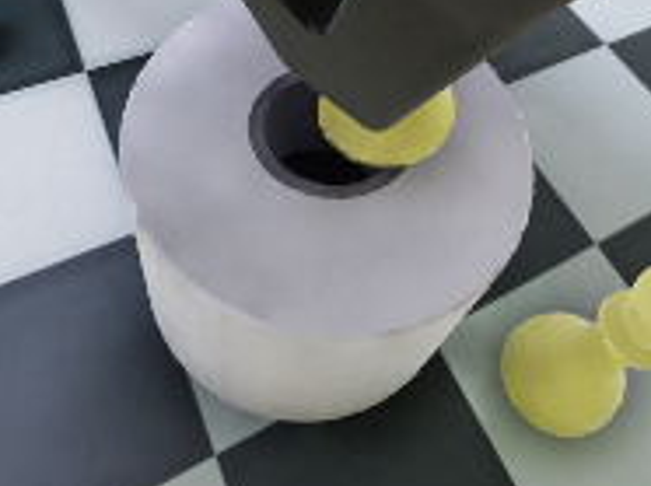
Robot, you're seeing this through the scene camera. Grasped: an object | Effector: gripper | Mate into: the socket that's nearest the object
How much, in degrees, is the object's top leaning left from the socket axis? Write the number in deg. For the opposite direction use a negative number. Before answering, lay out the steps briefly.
Lower end at x=384, y=113
10 mm back along its center line: x=393, y=67
If it were straight, that would be at x=401, y=63
The difference has a component of 6.8 px left
At about 8.76 px/mm, that's 6.8 / 8.76 = 0.8 mm
Its top leans asin(0.8 / 10) = 5° that way, so its lower end points right
Answer: 5
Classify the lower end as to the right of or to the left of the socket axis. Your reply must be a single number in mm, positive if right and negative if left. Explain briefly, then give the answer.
Lower end at x=384, y=113, socket at x=333, y=126
Gap along the axis ≈ 1.5 mm
Pushed straight in, it lands at x=382, y=120
Its miss has a component of 45.7 px right
Scale that way ≈ 7.89 px/mm
Offset = 45.7 / 7.89 = 5.8 mm
Answer: 5.8
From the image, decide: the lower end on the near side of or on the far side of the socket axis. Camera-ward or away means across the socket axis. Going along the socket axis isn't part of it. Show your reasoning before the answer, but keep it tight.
Lower end at x=384, y=113, socket at x=333, y=126
Gap along the axis ≈ 1.5 mm
Pushed straight in, it lands at x=382, y=120
Its miss has a component of 19.8 px to the far side
Scale that way ≈ 6.41 px/mm
Offset = 19.8 / 6.41 = 3.1 mm
Answer: Far side
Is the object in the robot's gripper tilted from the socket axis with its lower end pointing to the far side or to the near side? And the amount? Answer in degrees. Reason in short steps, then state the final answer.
If it were straight, the object would be seen about 37° from end-on
It's seen about 32° from end-on
Its top leans 37 - 32 = 5° to the near side, so its lower end points to the far side
Answer: 5° to the far side
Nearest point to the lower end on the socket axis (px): x=335, y=119
